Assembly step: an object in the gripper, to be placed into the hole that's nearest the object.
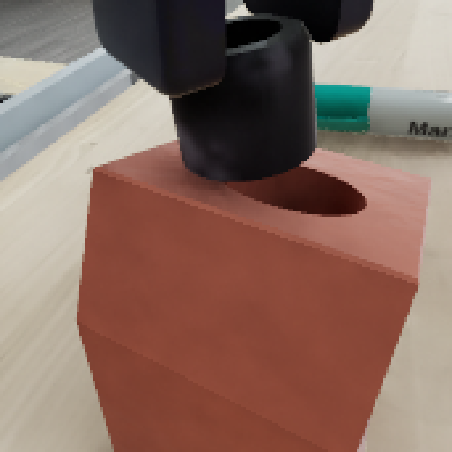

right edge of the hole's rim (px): [368, 201]
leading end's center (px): [247, 145]
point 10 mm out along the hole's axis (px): [305, 120]
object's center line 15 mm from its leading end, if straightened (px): [269, 44]
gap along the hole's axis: 0.50 cm
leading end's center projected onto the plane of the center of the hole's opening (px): [241, 176]
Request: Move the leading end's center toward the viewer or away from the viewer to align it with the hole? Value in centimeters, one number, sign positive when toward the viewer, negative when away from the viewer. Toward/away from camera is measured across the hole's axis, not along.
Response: -0.22
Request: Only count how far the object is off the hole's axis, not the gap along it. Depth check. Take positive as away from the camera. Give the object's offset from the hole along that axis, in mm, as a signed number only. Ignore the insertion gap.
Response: -2.2
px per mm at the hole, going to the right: 6.6
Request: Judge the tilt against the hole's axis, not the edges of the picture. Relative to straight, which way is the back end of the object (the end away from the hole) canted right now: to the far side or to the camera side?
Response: Camera side
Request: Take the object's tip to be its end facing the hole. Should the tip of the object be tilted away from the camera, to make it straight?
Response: No
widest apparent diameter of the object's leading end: 136 px
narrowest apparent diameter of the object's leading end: 63 px
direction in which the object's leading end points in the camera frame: [0.18, 0.85, 0.49]
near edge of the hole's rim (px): [287, 210]
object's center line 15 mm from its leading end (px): [235, 48]
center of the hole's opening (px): [289, 183]
